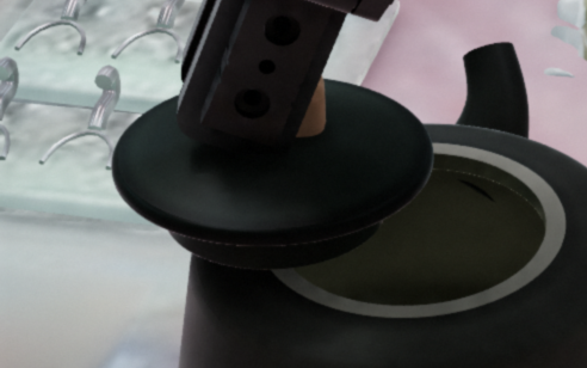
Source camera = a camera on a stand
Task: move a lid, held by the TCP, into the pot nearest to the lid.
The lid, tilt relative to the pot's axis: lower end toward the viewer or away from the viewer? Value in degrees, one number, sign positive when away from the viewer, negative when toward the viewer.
-3

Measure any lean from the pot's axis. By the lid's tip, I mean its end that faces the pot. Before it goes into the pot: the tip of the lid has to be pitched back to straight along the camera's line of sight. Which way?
Away from the lens

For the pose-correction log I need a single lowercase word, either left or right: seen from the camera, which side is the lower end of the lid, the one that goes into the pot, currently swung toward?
left

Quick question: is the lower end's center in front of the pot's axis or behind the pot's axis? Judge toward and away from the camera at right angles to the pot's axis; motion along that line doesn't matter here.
behind

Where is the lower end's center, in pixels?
(275, 211)

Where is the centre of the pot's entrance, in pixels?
(412, 225)

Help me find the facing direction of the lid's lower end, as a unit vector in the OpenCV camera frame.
[0.02, 0.87, 0.49]

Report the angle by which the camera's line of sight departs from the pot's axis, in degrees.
56°

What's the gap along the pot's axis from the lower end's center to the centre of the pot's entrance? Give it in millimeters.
3.1 mm

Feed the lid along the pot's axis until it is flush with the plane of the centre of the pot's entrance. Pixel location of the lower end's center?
(276, 224)
